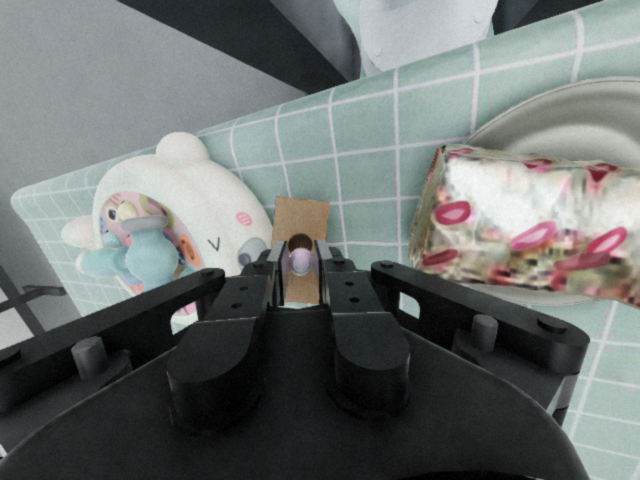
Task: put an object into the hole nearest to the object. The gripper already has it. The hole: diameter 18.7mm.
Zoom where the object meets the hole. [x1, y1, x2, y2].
[250, 200, 350, 300]
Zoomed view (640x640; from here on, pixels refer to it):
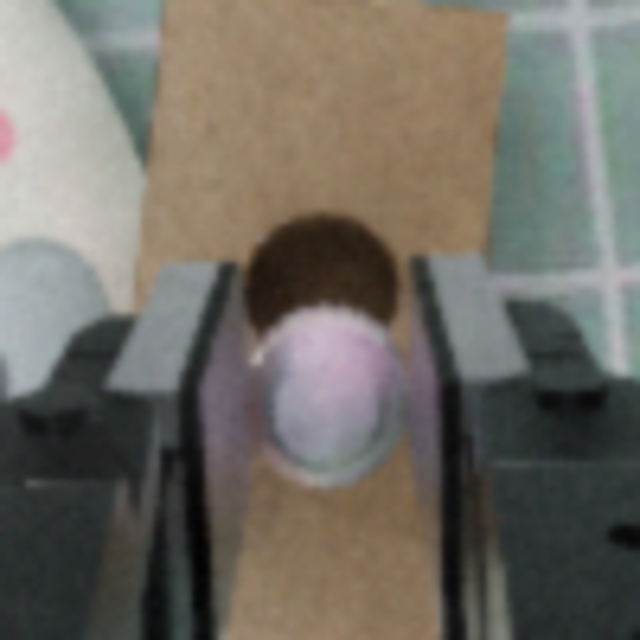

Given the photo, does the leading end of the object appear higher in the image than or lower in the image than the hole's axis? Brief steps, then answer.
Leading end at (327, 383), hole at (322, 298)
Gap along the axis ≈ 15.8 mm
Pushed straight in, it lands at (326, 368)
Its miss has a component of 70.4 px toward the bottom of the picture
Scale that way ≈ 8.99 px/mm
Offset = 70.4 / 8.99 = 7.8 mm
=> lower
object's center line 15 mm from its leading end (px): (327, 400)
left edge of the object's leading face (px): (245, 384)
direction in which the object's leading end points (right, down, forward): [-0.08, -0.01, 1.00]
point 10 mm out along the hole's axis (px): (322, 303)
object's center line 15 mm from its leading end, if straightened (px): (328, 402)
